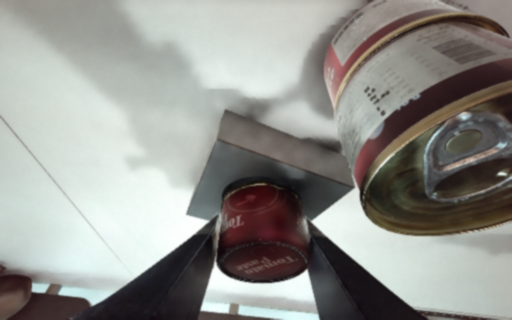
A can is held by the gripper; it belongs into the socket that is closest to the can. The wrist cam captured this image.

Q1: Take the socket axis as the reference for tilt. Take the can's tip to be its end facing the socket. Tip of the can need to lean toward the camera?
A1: Yes
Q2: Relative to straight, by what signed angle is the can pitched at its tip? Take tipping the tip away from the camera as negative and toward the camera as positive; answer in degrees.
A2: -6°
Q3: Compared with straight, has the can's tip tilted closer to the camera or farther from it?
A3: Farther from the camera.
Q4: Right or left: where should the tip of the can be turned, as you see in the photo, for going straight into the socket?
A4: right
